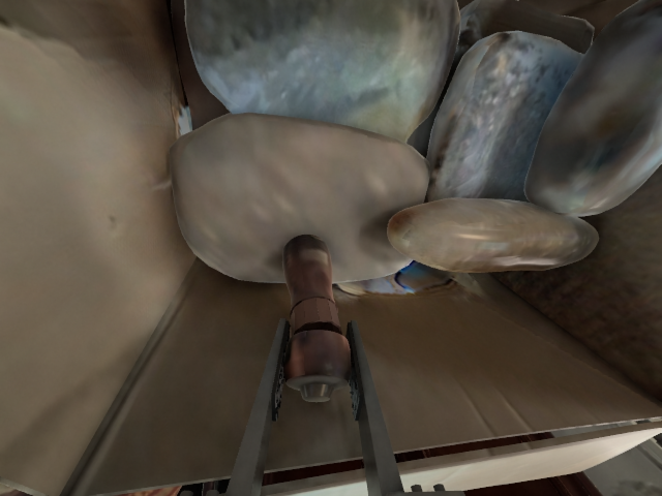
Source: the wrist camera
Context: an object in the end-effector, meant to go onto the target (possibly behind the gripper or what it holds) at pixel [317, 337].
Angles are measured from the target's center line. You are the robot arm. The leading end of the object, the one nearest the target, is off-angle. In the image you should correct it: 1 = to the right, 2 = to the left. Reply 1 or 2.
2

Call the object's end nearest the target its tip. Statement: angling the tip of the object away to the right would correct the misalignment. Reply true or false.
false

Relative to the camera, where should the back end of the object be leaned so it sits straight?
Toward the camera

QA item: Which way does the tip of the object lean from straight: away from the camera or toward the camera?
The tip leans 12° toward the camera.

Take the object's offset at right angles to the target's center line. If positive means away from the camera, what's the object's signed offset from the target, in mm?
-2 mm
